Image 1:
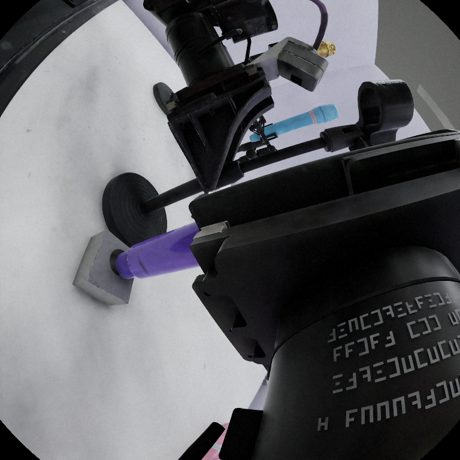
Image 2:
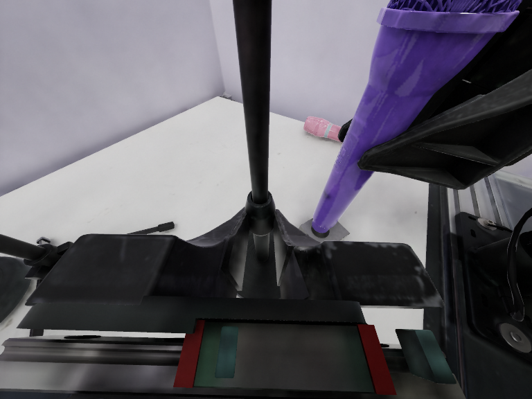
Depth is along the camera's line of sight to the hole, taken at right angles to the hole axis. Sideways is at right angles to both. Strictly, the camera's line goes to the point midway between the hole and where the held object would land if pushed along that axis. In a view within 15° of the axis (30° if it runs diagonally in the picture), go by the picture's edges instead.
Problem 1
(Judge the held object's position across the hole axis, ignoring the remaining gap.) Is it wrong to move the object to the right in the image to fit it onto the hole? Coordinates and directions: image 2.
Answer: No
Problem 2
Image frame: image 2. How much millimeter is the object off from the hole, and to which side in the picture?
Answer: 2.9 mm to the left
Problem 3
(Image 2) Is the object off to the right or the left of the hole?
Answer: It's off to the left.
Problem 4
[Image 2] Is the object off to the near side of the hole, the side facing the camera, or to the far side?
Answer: far
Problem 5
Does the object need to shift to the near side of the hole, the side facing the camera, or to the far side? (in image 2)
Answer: near
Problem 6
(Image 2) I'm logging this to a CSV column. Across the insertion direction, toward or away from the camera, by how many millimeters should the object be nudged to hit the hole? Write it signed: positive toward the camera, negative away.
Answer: 3.5
